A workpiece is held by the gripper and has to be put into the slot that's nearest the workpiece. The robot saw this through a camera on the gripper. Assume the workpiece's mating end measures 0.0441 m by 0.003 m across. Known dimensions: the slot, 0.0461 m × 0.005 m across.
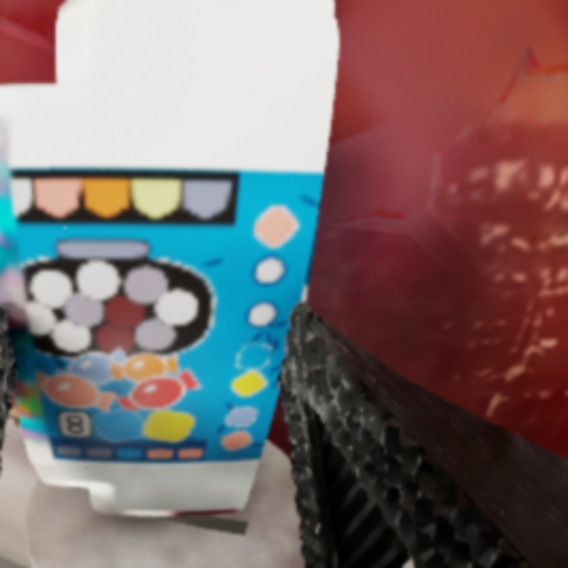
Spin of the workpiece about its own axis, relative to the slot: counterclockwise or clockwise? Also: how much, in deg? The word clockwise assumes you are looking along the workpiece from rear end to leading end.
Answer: 18° counterclockwise
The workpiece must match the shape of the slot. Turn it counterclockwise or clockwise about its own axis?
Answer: Clockwise
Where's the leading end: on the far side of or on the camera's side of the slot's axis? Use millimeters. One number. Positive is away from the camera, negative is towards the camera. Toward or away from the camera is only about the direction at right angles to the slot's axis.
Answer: -1
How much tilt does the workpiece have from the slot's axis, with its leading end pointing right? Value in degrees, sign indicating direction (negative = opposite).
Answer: -2
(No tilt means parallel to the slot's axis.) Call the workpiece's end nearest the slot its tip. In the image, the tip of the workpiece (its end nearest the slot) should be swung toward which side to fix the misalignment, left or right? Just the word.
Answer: right
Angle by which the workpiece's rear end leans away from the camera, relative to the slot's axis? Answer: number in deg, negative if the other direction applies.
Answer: 1
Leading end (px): (168, 511)
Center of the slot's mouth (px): (170, 513)
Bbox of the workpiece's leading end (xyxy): [99, 505, 237, 514]
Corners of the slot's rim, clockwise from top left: (101, 488), (248, 521), (245, 535), (95, 500)
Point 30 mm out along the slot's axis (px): (171, 460)
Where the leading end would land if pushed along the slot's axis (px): (168, 515)
